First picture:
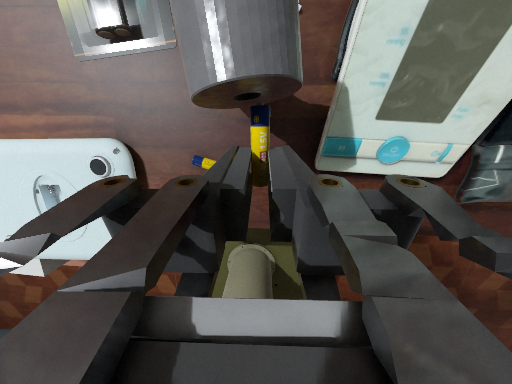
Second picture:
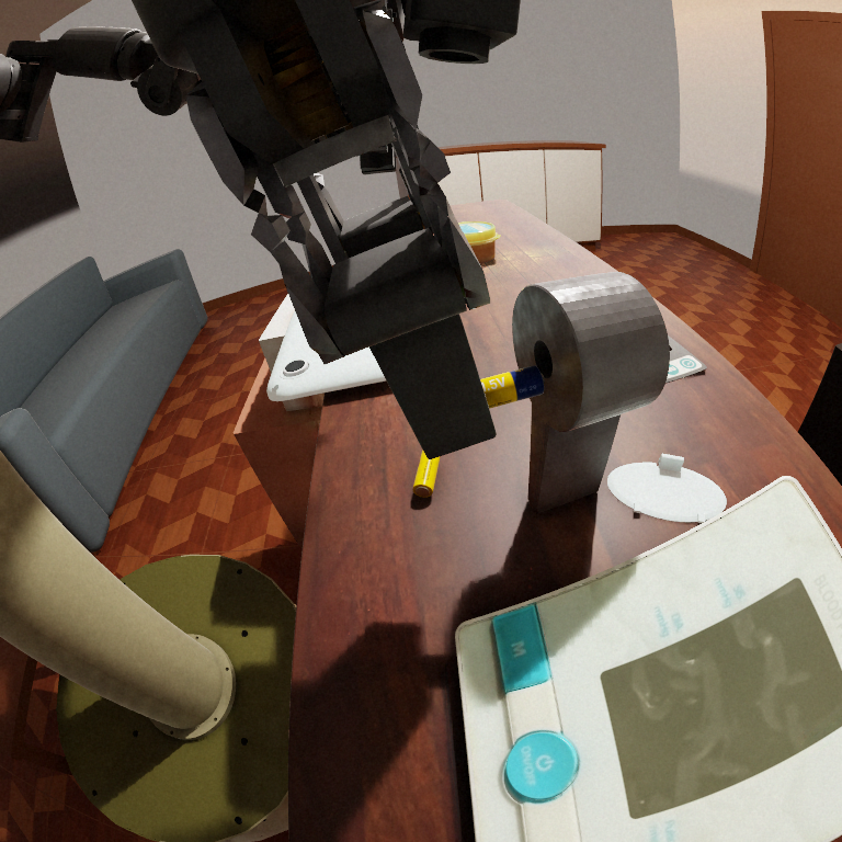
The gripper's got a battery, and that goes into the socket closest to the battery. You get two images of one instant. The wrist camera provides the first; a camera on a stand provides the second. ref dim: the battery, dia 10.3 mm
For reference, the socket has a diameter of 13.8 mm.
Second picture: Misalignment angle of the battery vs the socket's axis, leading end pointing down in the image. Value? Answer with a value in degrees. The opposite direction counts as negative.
0

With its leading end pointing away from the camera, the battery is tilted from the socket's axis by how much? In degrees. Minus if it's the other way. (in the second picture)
-10

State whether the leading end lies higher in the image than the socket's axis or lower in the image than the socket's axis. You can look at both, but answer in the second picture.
lower

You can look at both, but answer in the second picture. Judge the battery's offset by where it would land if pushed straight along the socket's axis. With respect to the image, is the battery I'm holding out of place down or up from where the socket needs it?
down

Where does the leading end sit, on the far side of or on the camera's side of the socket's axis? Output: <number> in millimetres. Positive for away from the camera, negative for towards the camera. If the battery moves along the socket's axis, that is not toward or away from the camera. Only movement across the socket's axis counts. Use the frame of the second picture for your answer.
-2.6

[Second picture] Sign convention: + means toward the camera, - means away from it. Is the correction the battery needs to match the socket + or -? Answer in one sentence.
The correction is -.
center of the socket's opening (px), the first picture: (247, 96)
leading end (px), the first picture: (260, 102)
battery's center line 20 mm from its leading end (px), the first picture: (260, 143)
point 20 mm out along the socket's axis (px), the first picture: (253, 139)
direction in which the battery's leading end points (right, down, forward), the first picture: [-0.01, -0.93, -0.38]
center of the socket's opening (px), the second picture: (542, 359)
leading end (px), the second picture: (543, 378)
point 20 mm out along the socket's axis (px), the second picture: (490, 372)
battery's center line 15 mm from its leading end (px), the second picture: (501, 389)
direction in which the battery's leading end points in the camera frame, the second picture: [0.96, -0.26, -0.07]
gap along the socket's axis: 2.9 mm
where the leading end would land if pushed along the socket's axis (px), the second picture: (550, 376)
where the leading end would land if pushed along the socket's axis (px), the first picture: (259, 96)
